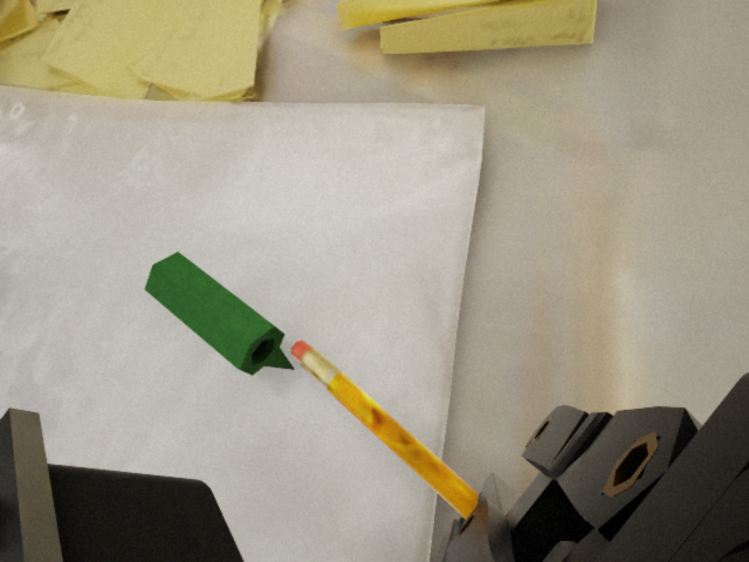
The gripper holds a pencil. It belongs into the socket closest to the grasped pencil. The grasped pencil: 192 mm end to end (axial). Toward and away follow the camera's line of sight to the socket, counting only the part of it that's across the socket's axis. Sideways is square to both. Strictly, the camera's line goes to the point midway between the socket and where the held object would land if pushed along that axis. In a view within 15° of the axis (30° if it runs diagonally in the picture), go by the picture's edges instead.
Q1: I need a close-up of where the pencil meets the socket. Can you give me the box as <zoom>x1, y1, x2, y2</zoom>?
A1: <zoom>190, 250, 370, 430</zoom>
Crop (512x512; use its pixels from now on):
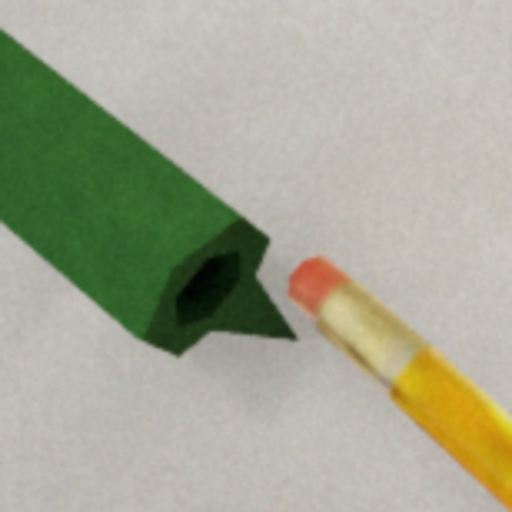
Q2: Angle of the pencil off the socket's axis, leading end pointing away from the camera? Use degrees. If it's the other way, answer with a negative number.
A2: -3
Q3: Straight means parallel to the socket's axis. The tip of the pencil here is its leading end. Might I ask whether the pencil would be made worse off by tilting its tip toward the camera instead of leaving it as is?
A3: Yes
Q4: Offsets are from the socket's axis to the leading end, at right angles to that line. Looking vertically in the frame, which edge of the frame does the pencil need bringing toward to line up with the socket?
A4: The bottom edge
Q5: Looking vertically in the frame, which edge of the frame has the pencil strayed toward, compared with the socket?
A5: The top edge
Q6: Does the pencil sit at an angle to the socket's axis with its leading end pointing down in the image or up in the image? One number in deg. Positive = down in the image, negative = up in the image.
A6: -4
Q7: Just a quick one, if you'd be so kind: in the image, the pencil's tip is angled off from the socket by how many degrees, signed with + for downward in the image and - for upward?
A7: -4°
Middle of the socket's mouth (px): (209, 288)
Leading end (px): (300, 271)
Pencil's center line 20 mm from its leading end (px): (417, 378)
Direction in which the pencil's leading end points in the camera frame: [-0.74, -0.59, 0.32]
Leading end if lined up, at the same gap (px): (256, 327)
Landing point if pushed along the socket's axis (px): (253, 234)
